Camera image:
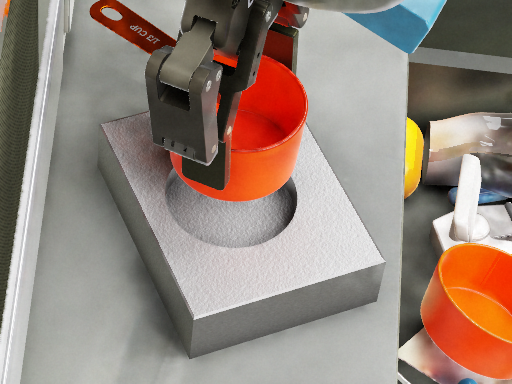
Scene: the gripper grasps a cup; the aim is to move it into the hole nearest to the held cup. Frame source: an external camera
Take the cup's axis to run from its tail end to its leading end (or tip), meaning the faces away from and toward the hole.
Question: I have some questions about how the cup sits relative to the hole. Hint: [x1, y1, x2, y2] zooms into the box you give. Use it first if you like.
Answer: [100, 40, 360, 300]
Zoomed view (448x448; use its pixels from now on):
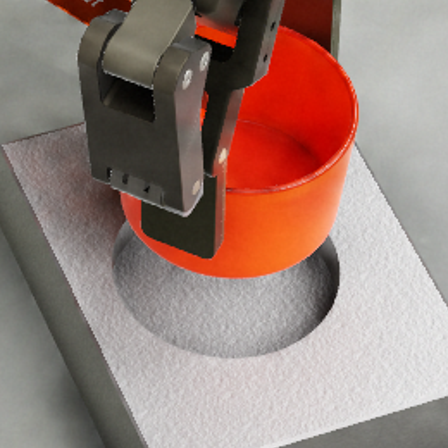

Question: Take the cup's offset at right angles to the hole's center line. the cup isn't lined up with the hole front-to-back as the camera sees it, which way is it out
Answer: back, away from the camera

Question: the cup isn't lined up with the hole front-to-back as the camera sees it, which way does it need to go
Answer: forward, toward the camera

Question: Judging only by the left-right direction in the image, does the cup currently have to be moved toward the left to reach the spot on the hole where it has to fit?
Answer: No

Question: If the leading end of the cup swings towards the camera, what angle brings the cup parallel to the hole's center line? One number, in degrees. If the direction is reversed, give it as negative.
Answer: -1

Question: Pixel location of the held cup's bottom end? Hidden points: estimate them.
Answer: [228, 199]

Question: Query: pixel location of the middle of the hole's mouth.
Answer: [226, 266]

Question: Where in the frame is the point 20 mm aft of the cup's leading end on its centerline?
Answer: [234, 151]

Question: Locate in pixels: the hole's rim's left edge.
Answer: [112, 253]

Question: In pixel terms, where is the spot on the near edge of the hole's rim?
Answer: [215, 357]

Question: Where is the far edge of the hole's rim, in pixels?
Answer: [236, 180]

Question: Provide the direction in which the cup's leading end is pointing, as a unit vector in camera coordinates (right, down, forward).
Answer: [-0.08, 0.64, 0.76]

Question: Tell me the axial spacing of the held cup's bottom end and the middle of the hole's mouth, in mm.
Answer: 15.6 mm

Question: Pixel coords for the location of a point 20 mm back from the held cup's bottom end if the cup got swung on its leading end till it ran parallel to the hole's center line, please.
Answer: [234, 152]

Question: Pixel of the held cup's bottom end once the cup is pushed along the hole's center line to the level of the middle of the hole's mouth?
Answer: [224, 234]

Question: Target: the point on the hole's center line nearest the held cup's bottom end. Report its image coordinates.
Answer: [230, 231]

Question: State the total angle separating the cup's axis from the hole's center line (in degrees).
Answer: 1°
